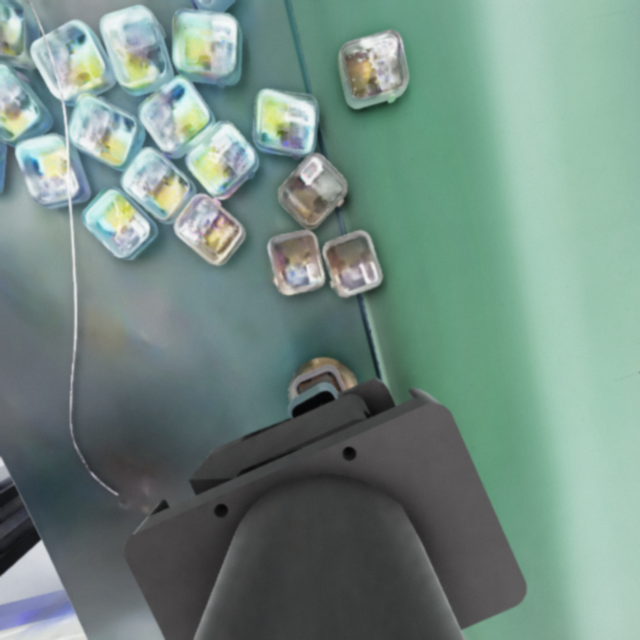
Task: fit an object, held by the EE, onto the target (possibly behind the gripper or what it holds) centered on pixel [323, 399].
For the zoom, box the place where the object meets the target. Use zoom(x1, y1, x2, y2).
zoom(240, 330, 380, 470)
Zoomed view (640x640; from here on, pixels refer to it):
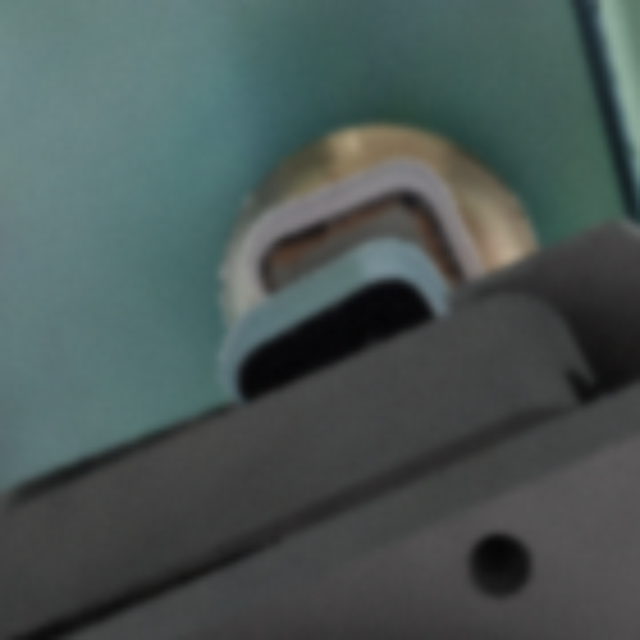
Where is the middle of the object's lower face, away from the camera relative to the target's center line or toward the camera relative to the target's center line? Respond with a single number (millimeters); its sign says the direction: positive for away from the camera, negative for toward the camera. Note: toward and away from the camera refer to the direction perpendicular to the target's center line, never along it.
6.7
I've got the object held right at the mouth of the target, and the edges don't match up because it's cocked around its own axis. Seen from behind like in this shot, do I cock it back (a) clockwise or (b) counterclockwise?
a
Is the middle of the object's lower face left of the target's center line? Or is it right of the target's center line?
Left
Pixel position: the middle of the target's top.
(380,316)
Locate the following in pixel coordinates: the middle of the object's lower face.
(374,383)
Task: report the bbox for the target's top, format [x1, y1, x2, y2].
[254, 187, 506, 441]
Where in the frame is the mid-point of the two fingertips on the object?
(375,385)
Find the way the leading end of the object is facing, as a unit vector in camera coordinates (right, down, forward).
[-0.03, -0.15, 0.99]
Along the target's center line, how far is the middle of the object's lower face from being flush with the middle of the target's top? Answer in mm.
9.2 mm
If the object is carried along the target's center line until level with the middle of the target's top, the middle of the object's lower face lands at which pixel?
(373,354)
